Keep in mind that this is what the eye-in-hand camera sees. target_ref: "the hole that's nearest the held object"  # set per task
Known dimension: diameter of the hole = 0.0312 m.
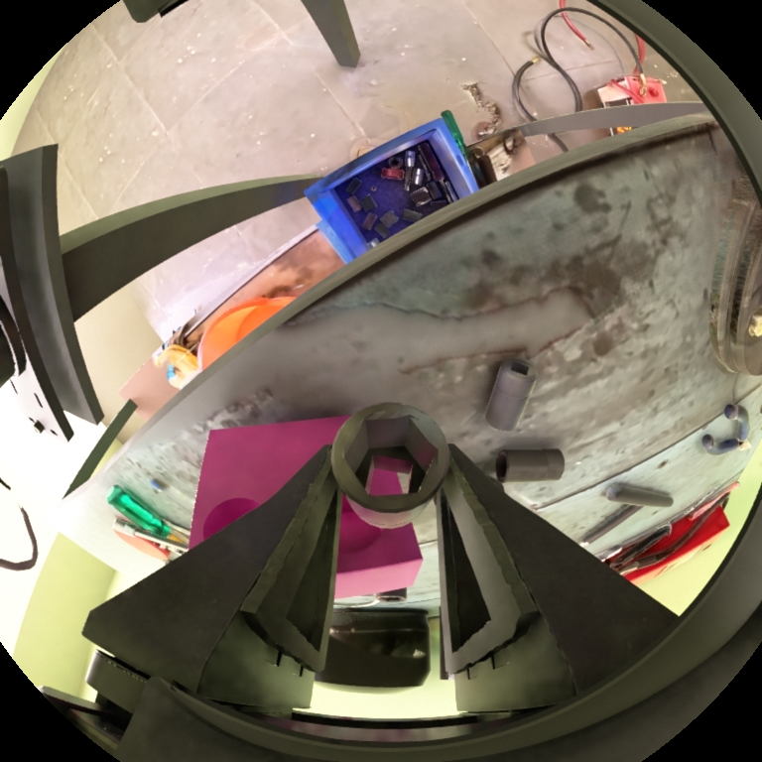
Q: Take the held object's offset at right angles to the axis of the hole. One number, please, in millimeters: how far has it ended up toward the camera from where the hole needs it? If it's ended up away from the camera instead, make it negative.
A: +1.7 mm

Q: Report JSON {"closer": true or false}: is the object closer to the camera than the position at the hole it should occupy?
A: {"closer": true}

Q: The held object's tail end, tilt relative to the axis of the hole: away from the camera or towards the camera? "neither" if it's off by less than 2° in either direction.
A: Towards

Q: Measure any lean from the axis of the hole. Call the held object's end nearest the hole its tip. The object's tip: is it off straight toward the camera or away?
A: Away, by 20°.

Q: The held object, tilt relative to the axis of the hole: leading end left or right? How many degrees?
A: Right, 3°
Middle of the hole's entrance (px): (346, 518)
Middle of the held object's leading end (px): (388, 488)
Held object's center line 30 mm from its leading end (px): (390, 463)
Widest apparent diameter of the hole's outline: 76 px
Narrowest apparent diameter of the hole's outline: 65 px
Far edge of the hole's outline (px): (346, 487)
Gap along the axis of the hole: 25.3 mm
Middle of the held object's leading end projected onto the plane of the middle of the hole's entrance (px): (386, 521)
